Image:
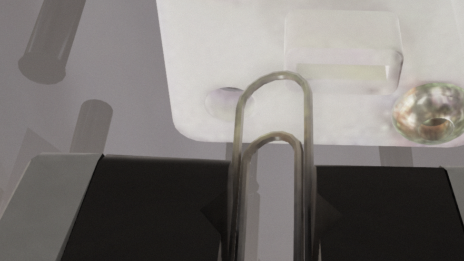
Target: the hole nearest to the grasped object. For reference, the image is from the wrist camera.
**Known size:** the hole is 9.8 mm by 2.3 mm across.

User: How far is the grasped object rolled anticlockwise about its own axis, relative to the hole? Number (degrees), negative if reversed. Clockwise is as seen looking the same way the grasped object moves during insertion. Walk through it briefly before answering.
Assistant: Across its leading end, its midline runs from (247, 78) to (302, 66)
Matched to the hole, that would run from (245, 71) to (304, 73)
So it's rolled about 20° anticlockwise
So: 20
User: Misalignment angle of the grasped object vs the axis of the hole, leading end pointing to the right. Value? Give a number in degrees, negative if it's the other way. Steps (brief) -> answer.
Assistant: Leading end at (274, 72)
20 mm back along its center line: (268, 252)
If it were straight, that would be at (269, 252)
The difference has a component of 0.5 px to the left
At about 12.51 px/mm, that's 0.5 / 12.51 = 0.0 mm
Its back end leans asin(0.0 / 20) = 0° that way
So: 0
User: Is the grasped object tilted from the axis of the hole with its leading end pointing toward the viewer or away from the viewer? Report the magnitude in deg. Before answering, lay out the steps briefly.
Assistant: If it were straight, the grasped object would be seen about 46° from end-on
It's seen about 46° from end-on
Its back end leans 46 - 46 = 0°
So: 0°
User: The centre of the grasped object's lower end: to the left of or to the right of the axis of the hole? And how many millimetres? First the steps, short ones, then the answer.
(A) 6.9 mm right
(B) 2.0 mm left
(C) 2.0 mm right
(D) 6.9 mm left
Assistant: Leading end at (274, 72), hole at (342, 73)
Gap along the axis ≈ 3.7 mm
Pushed straight in, it lands at (275, 46)
Its miss has a component of 66.6 px to the left
Scale that way ≈ 9.61 px/mm
Offset = 66.6 / 9.61 = 6.9 mm
So: D
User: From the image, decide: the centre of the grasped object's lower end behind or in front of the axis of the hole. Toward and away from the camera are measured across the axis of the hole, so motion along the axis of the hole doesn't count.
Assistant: In front
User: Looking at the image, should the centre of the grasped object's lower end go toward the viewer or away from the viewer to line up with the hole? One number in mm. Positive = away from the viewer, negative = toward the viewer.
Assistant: 4.0
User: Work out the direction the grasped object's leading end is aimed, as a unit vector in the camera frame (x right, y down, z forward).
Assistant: [0.01, -0.74, 0.67]
